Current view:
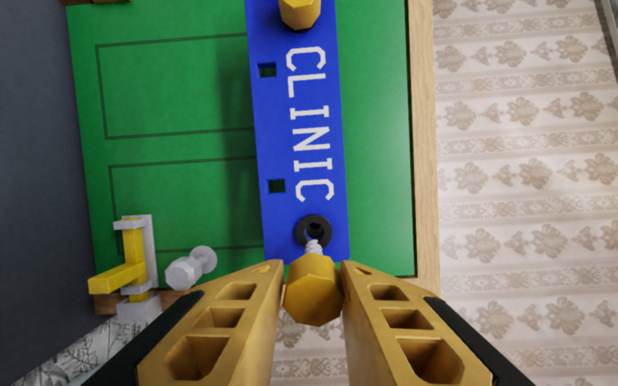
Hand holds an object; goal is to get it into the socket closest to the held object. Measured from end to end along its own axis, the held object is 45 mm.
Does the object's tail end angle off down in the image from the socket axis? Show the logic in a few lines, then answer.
Leading end at (313, 246)
30 mm back along its center line: (313, 278)
If it were straight, that would be at (313, 266)
The difference has a component of 12.8 px down in the image
At about 2.11 px/mm, that's 12.8 / 2.11 = 6.1 mm
Its tail end leans asin(6.1 / 30) = 12° that way, so its leading end points up in the image
So: Yes

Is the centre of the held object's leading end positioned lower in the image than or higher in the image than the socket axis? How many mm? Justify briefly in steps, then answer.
Leading end at (313, 246), socket at (314, 232)
Gap along the axis ≈ 9.3 mm
Pushed straight in, it lands at (313, 241)
Its miss has a component of 8.9 px down in the image
Scale that way ≈ 1.51 px/mm
Offset = 8.9 / 1.51 = 5.9 mm
So: 5.9 mm lower

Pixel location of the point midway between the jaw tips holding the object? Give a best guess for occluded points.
(312, 269)

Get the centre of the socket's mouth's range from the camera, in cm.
13.6 cm

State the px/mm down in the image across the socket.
1.5

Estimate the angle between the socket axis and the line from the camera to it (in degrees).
14

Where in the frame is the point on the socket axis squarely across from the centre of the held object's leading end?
(314, 236)

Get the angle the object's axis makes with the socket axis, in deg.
12
